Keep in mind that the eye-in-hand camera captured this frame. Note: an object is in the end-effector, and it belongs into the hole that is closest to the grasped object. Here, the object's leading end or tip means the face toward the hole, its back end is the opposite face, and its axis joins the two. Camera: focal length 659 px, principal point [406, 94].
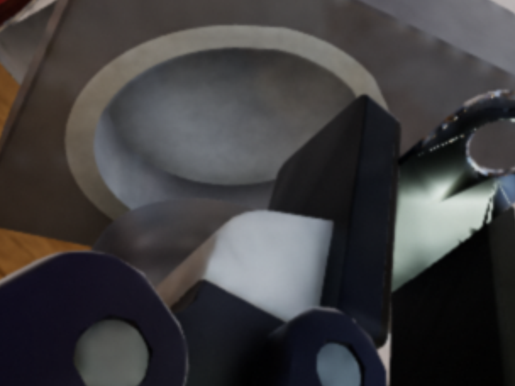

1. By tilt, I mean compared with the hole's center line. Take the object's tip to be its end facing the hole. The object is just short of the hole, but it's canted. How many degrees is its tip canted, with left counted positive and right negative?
-14°
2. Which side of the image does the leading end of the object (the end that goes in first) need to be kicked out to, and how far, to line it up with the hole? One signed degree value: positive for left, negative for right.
14°
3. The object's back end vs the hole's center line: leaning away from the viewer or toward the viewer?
toward
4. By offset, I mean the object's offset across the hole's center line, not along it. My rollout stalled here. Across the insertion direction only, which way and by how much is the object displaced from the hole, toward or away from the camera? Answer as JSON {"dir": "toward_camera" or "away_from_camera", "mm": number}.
{"dir": "away_from_camera", "mm": 26}
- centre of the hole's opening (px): [239, 153]
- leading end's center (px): [216, 278]
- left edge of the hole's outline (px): [94, 156]
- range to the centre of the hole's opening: 14.3 cm
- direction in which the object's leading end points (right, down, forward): [0.02, -0.59, 0.81]
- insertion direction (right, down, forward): [-0.20, -0.64, 0.74]
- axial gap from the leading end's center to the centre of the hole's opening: 13 mm
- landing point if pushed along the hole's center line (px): [217, 232]
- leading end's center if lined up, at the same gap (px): [240, 199]
